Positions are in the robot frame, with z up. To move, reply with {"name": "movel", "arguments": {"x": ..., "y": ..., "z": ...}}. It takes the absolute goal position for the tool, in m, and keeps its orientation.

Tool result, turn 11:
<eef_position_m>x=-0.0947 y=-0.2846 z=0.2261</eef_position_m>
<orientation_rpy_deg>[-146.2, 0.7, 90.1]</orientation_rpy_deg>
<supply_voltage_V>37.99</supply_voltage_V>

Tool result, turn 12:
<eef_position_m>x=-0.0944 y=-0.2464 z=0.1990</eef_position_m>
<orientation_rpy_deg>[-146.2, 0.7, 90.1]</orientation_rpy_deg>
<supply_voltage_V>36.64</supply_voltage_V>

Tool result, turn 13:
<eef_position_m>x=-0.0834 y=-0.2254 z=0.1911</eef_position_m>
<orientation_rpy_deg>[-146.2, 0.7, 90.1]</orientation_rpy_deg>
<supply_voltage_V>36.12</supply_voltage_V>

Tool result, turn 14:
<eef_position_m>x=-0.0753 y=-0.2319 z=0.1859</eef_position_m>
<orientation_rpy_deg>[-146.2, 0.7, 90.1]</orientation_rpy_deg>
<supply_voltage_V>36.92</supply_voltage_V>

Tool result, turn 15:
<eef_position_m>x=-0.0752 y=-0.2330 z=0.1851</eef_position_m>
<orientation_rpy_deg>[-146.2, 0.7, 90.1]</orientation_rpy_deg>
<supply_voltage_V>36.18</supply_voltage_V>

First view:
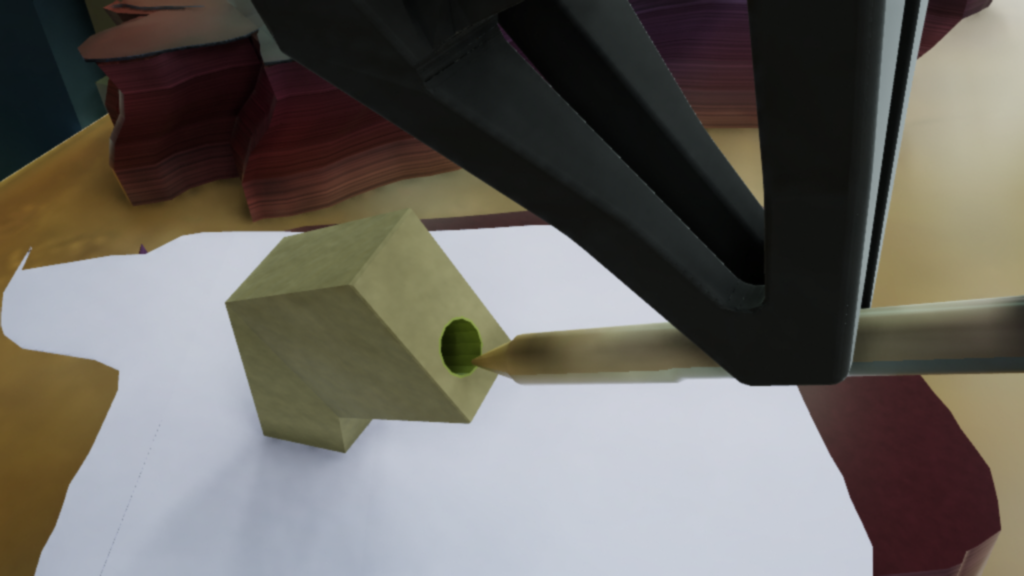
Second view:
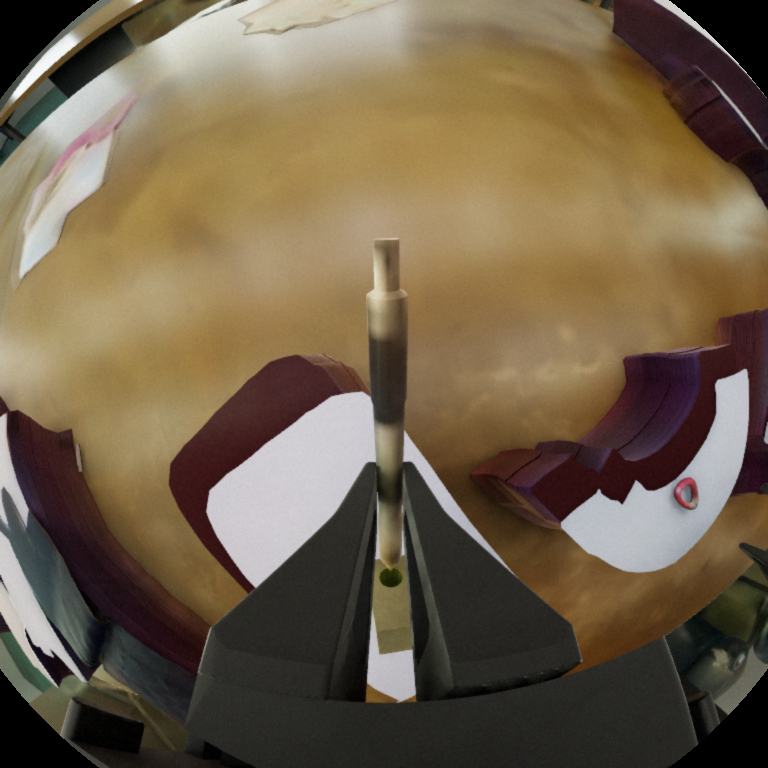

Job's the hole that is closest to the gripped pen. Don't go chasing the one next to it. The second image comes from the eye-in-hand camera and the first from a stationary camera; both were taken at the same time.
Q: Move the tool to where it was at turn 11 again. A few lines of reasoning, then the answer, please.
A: Now at x=-0.0752 y=-0.2330 z=0.1851
Move by x=-0.0195 y=-0.0516 z=0.0410
x: -0.0752 - 0.0195 = -0.0947
y: -0.2330 - 0.0516 = -0.2846
z: 0.1851 + 0.0410 = 0.2261
Final answer: {"name": "movel", "arguments": {"x": -0.0947, "y": -0.2846, "z": 0.2261}}

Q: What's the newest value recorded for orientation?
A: [-146.2, 0.7, 90.1]
